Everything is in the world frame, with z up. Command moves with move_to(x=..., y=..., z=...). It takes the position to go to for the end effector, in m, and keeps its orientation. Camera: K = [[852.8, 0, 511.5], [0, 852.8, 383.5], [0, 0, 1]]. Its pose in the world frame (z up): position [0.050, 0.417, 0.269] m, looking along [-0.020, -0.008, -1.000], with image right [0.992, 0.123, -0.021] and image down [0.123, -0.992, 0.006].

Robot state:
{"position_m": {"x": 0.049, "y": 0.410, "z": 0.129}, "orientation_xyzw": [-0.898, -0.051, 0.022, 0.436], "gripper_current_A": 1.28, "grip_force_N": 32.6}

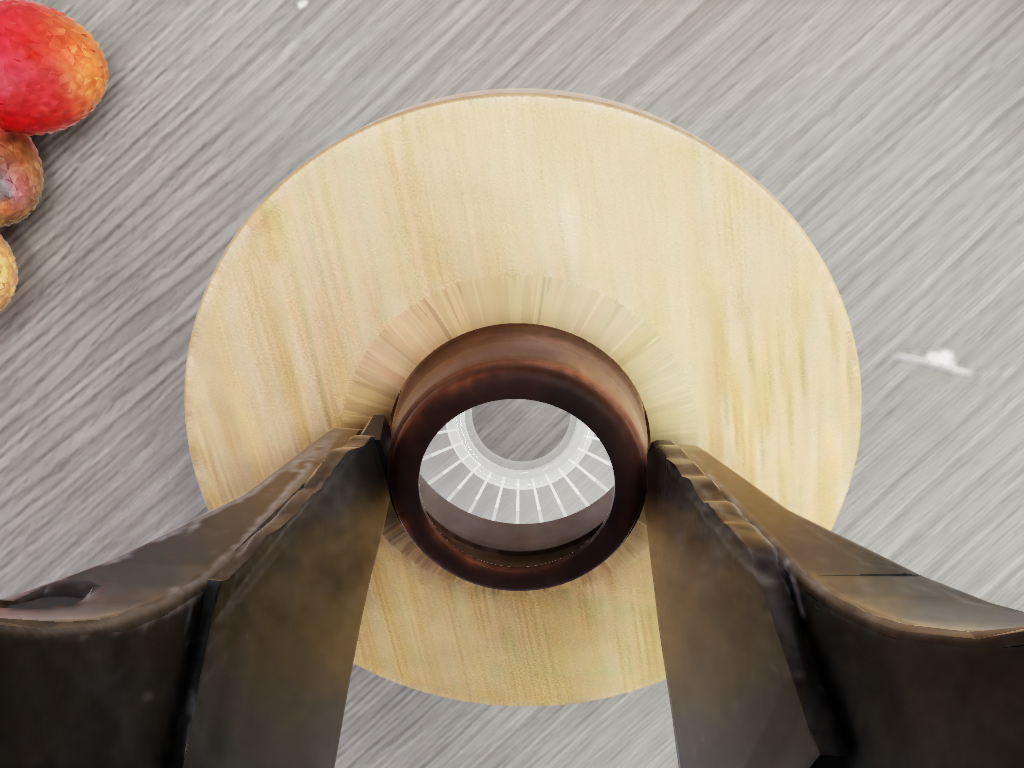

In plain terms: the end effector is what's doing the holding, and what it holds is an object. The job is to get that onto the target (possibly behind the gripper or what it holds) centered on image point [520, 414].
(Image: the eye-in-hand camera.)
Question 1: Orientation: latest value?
[-0.898, -0.051, 0.022, 0.436]
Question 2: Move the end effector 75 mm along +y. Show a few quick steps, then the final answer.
Now at {"x": 0.049, "y": 0.410, "z": 0.129}
Move by {"x": 0.000, "y": 0.075, "z": 0.000}
x: 0.049 + 0.000 = 0.049
y: 0.410 + 0.075 = 0.485
z: 0.129 + 0.000 = 0.129
Final answer: move_to(x=0.049, y=0.485, z=0.129)
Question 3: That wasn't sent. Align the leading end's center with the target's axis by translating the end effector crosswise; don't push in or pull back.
move_to(x=0.049, y=0.410, z=0.129)
